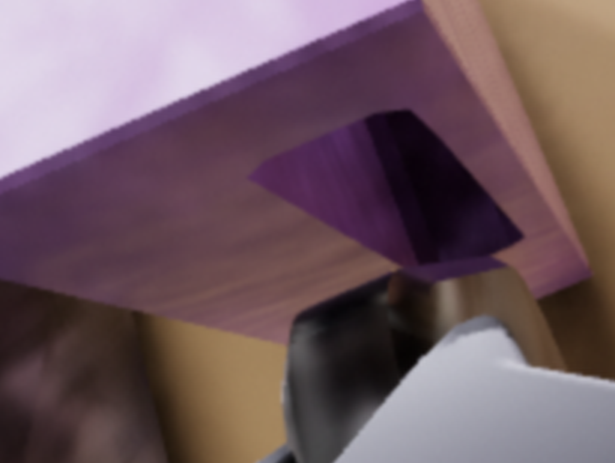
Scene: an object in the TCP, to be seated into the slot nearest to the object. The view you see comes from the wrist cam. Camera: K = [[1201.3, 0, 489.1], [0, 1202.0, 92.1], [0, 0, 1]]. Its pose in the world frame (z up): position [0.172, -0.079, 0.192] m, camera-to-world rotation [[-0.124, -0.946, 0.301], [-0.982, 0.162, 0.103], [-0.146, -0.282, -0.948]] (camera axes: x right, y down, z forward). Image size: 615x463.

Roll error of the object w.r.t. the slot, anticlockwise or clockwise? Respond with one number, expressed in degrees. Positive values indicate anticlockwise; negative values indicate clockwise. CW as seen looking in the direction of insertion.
+4

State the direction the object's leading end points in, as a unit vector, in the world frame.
[0.95, 0.25, 0.16]

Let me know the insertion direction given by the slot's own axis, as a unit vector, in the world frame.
[0.97, 0.25, 0.00]

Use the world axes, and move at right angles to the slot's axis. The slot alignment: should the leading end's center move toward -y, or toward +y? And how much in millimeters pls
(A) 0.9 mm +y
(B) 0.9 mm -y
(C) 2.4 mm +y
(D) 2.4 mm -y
D

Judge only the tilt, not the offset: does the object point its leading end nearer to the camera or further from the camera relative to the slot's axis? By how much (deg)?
9 degrees nearer

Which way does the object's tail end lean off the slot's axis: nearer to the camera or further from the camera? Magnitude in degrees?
9 degrees further

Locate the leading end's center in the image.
(411, 276)

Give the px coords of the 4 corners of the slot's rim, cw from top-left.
(236, 172), (408, 98), (527, 239), (425, 282)

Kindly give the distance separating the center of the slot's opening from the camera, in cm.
11.5 cm

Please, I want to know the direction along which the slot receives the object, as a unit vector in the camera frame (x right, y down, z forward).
[-0.36, -0.88, 0.32]

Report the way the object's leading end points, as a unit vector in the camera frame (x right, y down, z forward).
[-0.39, -0.91, 0.16]

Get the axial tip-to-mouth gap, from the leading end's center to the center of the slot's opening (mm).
5.6

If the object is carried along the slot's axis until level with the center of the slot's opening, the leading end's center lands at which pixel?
(391, 220)

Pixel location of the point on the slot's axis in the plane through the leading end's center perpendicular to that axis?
(440, 269)
